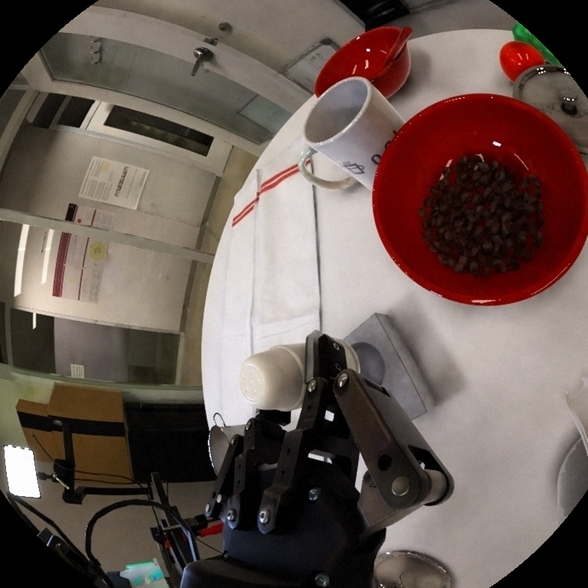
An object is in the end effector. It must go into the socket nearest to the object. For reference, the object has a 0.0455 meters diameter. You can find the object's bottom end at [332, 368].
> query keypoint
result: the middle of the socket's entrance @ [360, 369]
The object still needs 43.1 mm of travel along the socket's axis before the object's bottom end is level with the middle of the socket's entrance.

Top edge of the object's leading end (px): [328, 337]
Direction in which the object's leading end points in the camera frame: [0.67, 0.13, 0.73]
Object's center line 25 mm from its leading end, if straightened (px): [306, 370]
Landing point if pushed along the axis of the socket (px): [365, 365]

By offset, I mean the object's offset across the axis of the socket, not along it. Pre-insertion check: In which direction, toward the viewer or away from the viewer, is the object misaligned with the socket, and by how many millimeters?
Toward the viewer, 5.4 mm

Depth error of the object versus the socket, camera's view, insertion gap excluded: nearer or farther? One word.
nearer

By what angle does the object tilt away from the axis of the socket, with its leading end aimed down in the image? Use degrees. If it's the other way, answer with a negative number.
-4

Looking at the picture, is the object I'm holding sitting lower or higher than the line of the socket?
higher

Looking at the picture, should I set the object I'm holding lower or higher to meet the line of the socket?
lower

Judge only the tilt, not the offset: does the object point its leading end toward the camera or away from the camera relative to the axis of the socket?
Away

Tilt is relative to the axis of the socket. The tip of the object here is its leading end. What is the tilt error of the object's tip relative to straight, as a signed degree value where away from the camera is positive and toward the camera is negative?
+8°
